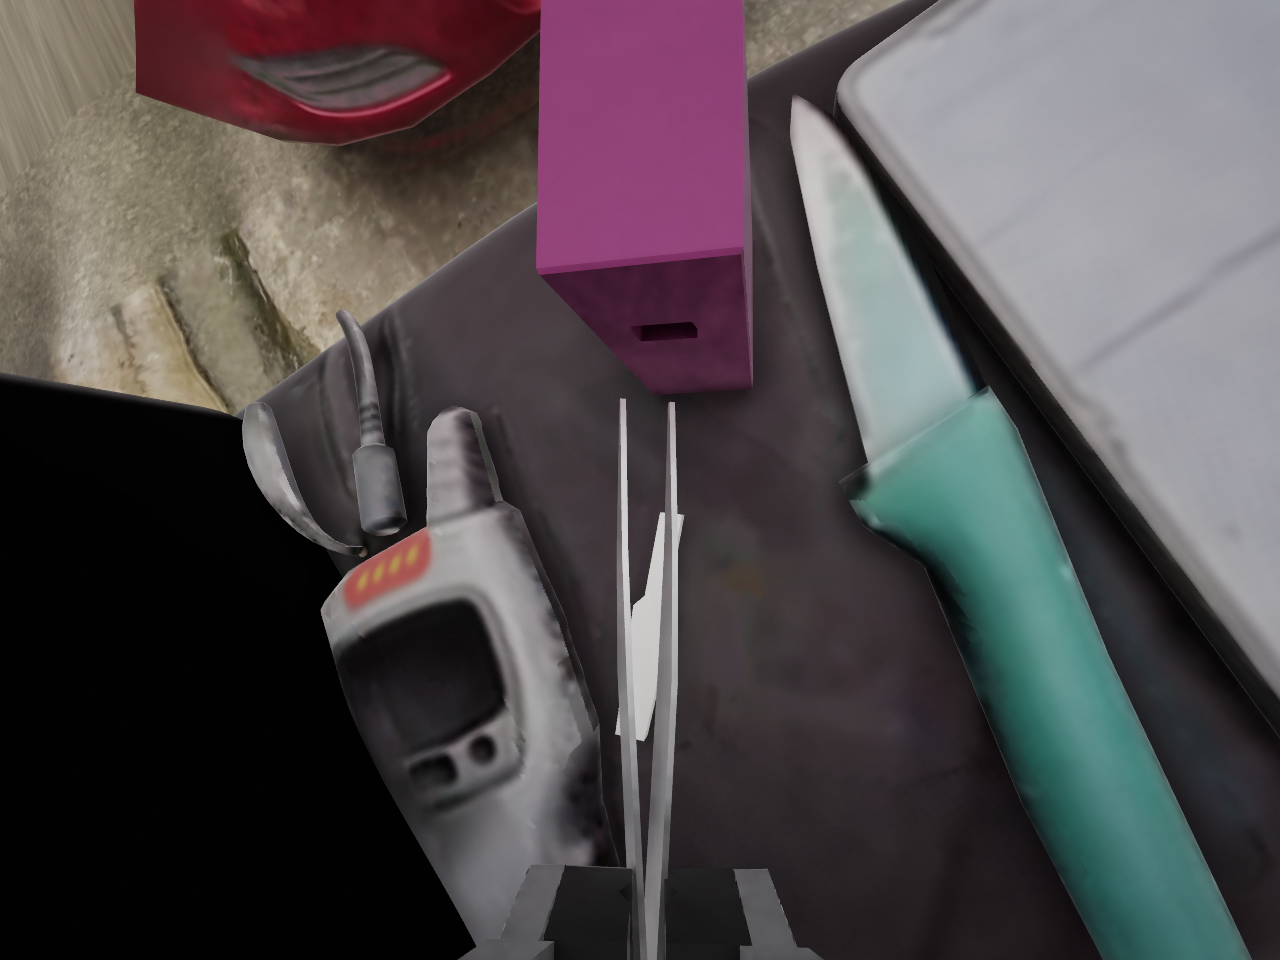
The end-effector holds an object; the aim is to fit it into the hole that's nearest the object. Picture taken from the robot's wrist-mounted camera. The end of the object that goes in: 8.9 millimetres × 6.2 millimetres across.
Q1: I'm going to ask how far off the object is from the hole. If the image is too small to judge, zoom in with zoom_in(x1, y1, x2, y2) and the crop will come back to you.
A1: zoom_in(470, 280, 810, 620)
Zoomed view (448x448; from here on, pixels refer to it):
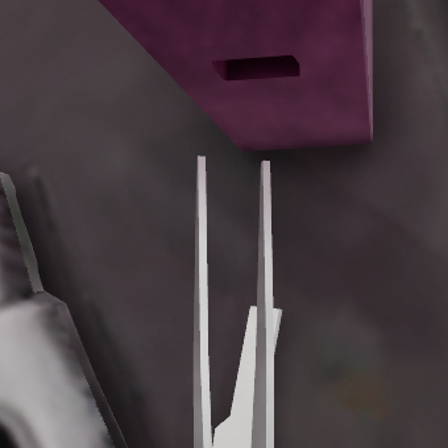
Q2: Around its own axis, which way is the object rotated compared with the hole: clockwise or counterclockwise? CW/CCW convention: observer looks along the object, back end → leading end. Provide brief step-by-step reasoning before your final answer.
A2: Across its leading end, its midline runs from [197, 157] to [268, 162]
Matched to the hole, that would run from [198, 162] to [269, 157]
So it's rolled about 25° clockwise
Answer: clockwise
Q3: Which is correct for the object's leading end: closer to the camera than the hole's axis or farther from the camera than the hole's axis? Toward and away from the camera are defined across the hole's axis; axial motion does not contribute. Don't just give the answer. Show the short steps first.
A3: Leading end at [233, 159], hole at [257, 68]
Gap along the axis ≈ 10.6 mm
Pushed straight in, it lands at [234, 74]
Its miss has a component of 5.2 px farther from the camera
Scale that way ≈ 2.76 px/mm
Offset = 5.2 / 2.76 = 1.9 mm
Answer: farther
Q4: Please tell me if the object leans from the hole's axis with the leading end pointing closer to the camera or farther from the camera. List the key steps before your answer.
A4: Leading end at [233, 159]
30 mm back along its center line: [233, 411]
If it were straight, that would be at [231, 408]
The difference has a component of 4.4 px closer to the camera
At about 1.41 px/mm, that's 4.4 / 1.41 = 3.1 mm
Its back end leans asin(3.1 / 30) = 6° that way, so its leading end points farther from the camera
Answer: farther
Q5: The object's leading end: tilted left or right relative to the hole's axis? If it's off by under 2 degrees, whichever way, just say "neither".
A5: neither
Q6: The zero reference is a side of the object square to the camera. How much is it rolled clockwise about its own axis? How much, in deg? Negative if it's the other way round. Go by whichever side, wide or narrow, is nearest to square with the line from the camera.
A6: 12
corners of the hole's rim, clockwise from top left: [208, 61], [295, 54], [303, 75], [223, 81]
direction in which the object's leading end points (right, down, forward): [0.00, -0.99, 0.16]
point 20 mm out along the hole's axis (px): [256, 235]
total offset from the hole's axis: 3.4 mm
